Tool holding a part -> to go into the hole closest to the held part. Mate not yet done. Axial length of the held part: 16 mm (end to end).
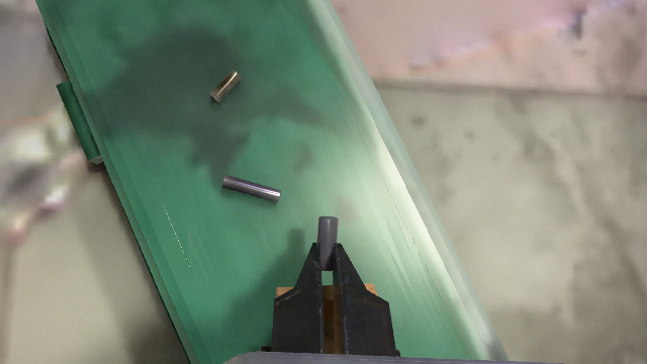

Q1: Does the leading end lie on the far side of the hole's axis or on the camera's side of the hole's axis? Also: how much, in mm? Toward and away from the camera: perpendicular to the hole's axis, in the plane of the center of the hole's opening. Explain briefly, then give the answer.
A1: Leading end at (325, 268), hole at (320, 308)
Gap along the axis ≈ 8.3 mm
Pushed straight in, it lands at (322, 291)
Its miss has a component of 16.9 px away from the camera
Scale that way ≈ 2.07 px/mm
Offset = 16.9 / 2.07 = 8.2 mm
Answer: Far side, 8.2 mm
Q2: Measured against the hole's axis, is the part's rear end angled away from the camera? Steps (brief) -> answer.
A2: If it were straight, the part would be seen about 56° from end-on
It's seen about 73° from end-on
Its rear end leans 73 - 56 = 17° away from the camera, so its leading end points towards the camera
Answer: Yes
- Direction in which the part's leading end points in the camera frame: [-0.06, 0.99, 0.16]
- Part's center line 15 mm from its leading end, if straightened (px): (329, 225)
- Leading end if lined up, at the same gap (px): (322, 285)
